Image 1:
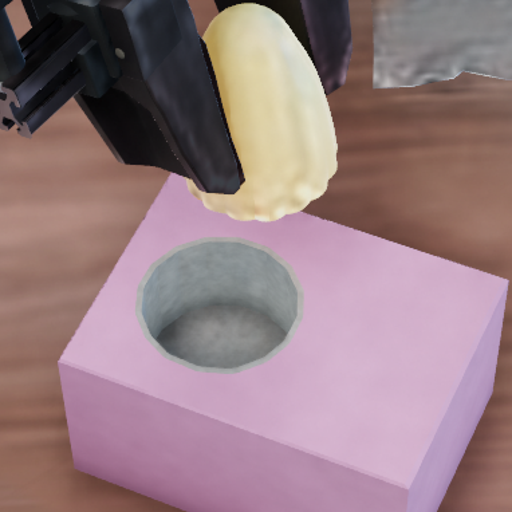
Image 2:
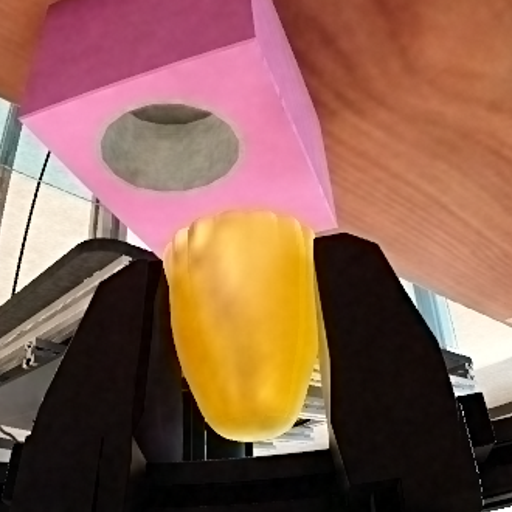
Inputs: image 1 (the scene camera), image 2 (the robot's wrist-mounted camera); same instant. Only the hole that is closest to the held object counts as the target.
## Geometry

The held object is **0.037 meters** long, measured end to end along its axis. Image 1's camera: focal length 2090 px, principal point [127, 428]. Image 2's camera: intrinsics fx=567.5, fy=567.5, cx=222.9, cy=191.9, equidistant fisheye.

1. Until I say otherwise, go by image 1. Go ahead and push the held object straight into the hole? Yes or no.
No. Tilt the held object's tail end 3 degrees right and 4 degrees closer to the camera, pivoting on its leading end. Move the held object 8.8 mm left and 12.3 mm closer to the camera. Then slide it straight in.
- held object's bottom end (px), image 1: [259, 165]
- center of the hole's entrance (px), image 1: [219, 303]
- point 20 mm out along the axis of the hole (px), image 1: [216, 243]
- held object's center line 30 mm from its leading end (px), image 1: [248, 51]
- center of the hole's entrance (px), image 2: [169, 152]
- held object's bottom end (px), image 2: [240, 254]
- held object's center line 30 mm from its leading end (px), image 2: [250, 399]
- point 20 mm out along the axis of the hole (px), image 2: [167, 226]
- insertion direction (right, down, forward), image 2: [-0.04, -0.83, 0.56]
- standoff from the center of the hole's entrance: 28.5 mm
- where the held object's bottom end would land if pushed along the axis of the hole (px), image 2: [233, 142]
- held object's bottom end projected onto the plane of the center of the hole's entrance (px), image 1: [260, 254]
